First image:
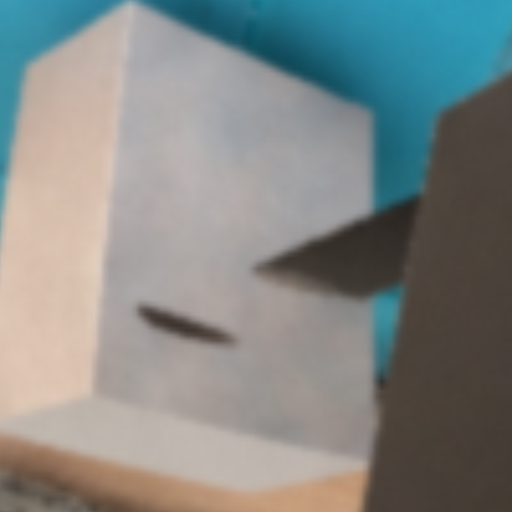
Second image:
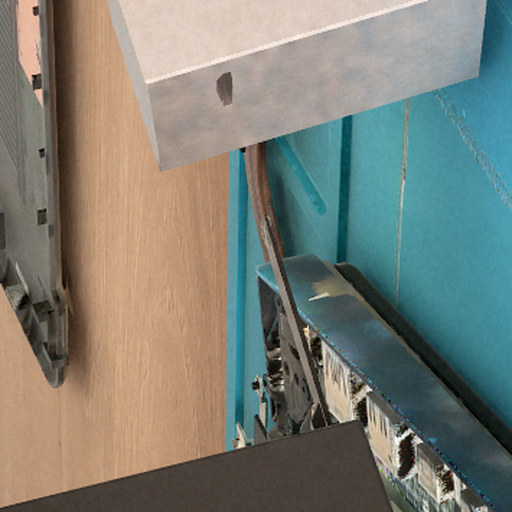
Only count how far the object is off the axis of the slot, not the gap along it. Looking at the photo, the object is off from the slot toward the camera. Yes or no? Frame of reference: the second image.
Yes
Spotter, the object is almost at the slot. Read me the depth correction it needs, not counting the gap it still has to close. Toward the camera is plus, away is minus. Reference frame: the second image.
-2 mm
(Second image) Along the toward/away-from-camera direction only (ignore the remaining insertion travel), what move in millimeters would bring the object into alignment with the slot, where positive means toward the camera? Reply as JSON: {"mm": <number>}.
{"mm": -2}
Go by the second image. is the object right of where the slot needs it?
no
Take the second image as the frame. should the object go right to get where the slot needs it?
yes
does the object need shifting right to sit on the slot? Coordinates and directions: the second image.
yes
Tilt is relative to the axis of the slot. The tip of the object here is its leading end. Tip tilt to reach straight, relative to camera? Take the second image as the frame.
5° toward the camera.
